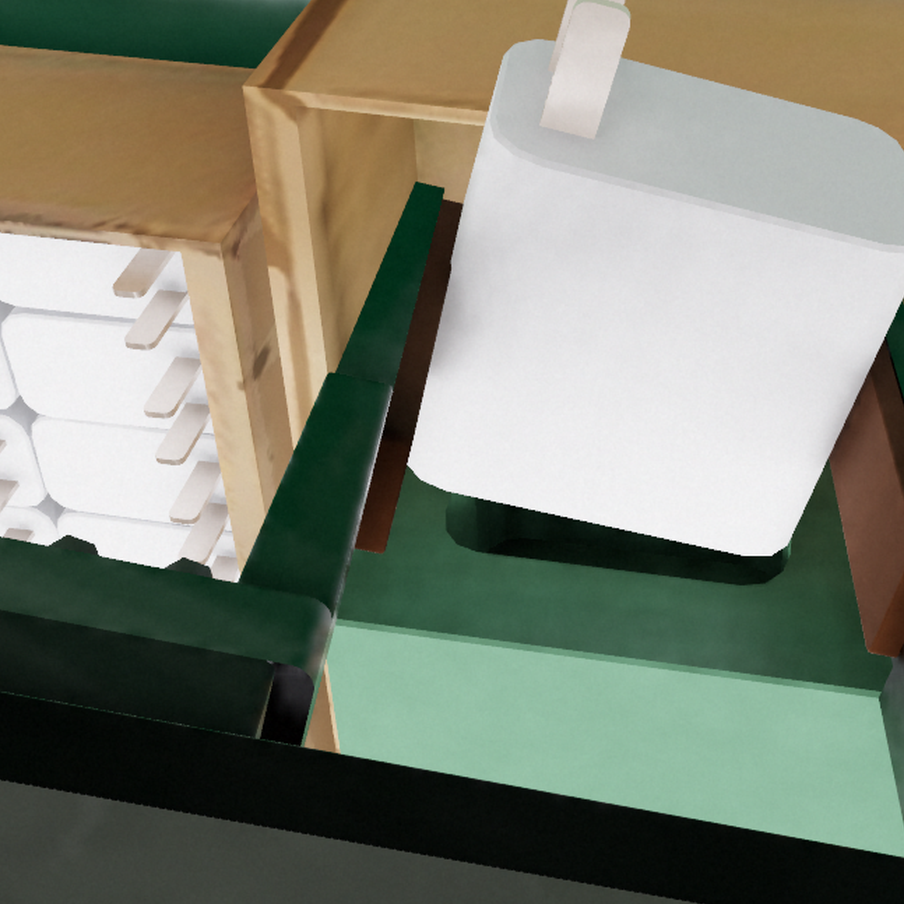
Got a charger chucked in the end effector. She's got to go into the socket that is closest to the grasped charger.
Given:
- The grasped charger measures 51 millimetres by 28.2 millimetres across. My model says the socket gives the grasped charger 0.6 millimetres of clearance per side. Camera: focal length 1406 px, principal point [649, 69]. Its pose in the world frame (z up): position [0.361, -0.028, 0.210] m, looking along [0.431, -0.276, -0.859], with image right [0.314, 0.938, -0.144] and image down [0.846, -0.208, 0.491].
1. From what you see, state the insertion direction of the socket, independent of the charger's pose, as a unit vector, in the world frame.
[0.94, -0.33, 0.00]
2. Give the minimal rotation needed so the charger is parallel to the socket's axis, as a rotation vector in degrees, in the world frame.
[1, 3, 15]
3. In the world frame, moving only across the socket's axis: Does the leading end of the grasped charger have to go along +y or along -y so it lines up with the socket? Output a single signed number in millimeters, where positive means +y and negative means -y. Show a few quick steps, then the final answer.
Move right ≈ 3.3 mm, along [0.33, 0.93, -0.16]
Move farther from the camera ≈ 20.0 mm, along [-0.05, -0.15, -0.99]
y: 3.3 × 0.93 + 20.0 × -0.15 = 0.1 mm
=> 0.1
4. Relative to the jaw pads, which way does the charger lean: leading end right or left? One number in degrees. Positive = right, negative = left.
-1
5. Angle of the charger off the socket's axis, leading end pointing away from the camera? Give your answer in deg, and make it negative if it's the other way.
-1
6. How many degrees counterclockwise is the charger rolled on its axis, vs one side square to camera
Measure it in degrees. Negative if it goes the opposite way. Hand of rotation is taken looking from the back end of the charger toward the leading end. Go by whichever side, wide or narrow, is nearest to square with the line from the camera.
12
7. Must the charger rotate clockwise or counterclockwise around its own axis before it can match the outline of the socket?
Clockwise
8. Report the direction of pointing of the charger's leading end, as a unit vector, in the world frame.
[0.82, -0.56, 0.06]
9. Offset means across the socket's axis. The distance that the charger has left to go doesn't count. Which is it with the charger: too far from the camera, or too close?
Too close to the camera, 20.0 mm.
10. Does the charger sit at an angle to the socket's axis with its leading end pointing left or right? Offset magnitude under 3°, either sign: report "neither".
Left
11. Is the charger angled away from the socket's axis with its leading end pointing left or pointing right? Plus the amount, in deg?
15° left
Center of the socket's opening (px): [623, 492]
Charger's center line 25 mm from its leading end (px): [653, 301]
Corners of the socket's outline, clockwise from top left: [481, 407], [797, 443], [787, 591], [433, 546]
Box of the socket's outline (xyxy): [433, 407, 797, 591]
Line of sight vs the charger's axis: 48°
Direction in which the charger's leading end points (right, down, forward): [-0.28, 0.84, 0.46]
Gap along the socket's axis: 29.5 mm
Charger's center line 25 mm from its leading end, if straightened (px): [600, 297]
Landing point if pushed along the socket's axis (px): [600, 600]
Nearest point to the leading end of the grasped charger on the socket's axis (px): [625, 345]
